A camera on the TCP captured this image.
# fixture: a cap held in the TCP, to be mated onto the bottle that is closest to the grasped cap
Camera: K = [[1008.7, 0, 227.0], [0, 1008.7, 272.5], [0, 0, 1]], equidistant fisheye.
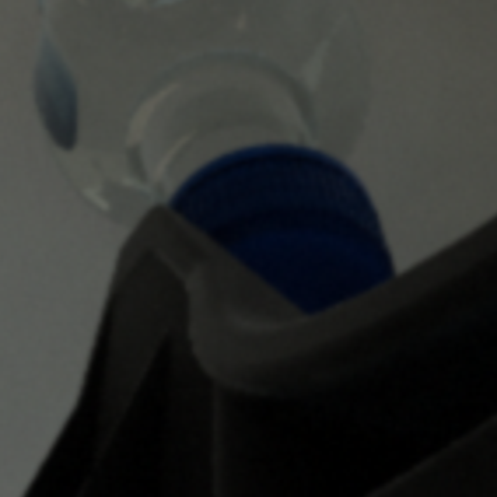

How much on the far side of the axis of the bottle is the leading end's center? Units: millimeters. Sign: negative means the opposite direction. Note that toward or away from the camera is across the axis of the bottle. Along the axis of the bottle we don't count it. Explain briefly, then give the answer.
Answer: Leading end at (267, 236), bottle at (239, 191)
Gap along the axis ≈ 9.2 mm
Pushed straight on, it lands at (256, 204)
Its miss has a component of 17.1 px away from the camera
Scale that way ≈ 5.61 px/mm
Offset = 17.1 / 5.61 = 3.0 mm
Answer: 3.0
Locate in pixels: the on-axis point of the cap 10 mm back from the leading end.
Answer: (277, 280)
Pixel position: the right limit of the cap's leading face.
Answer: (373, 205)
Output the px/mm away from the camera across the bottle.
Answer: 5.7
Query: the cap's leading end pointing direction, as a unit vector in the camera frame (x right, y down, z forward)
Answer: [-0.11, -0.64, 0.76]
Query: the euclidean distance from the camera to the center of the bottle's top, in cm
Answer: 15.2 cm
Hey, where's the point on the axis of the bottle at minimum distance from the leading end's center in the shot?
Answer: (250, 223)
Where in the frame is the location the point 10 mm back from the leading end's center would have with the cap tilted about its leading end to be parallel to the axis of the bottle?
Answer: (281, 274)
